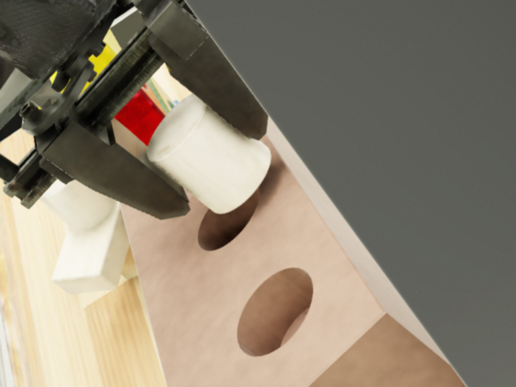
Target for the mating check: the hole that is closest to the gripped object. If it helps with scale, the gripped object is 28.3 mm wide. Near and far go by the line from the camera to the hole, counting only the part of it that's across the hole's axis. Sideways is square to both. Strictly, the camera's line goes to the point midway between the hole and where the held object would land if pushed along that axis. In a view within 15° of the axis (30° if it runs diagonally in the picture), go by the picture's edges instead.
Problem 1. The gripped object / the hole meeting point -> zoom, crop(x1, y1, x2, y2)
crop(150, 110, 350, 310)
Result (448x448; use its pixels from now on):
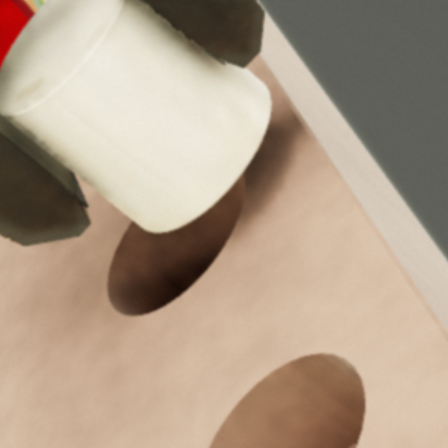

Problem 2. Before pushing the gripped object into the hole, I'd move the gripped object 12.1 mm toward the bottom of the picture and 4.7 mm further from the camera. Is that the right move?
No. Swing the gripped object's rear end 2° nearer to the camera, pivoting on its leading end. Then make that move, and slide it straight in.
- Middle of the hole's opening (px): [174, 235]
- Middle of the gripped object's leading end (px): [204, 156]
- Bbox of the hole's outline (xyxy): [107, 157, 244, 316]
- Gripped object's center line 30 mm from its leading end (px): [59, 35]
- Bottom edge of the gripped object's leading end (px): [144, 229]
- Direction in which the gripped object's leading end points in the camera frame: [0.69, 0.57, 0.45]
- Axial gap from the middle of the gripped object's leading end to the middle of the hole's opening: 7.1 mm
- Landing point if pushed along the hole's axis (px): [236, 183]
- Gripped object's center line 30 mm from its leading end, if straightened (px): [62, 37]
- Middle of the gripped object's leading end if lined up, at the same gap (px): [142, 209]
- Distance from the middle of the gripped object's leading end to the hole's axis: 13.0 mm
